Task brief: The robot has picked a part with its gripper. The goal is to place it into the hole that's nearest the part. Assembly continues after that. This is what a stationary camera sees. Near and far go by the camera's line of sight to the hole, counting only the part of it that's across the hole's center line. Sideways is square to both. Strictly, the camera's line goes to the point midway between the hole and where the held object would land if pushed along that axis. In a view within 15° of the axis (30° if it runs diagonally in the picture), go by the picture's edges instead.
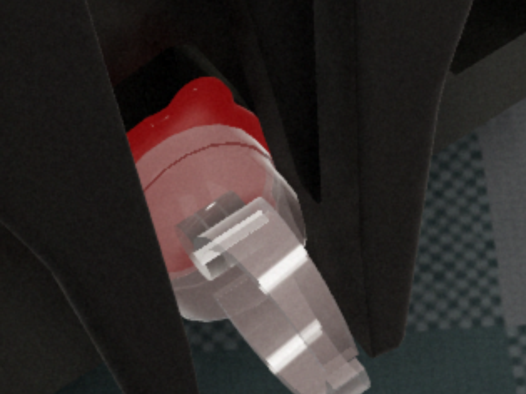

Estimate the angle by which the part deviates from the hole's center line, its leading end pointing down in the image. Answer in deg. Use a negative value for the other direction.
-2
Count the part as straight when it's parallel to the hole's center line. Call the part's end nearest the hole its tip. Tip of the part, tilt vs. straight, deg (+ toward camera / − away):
10°
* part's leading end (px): (169, 183)
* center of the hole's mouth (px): (157, 168)
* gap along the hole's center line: 3.3 mm
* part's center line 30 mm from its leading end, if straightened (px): (312, 321)
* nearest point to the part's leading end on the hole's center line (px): (172, 182)
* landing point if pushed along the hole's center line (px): (155, 169)
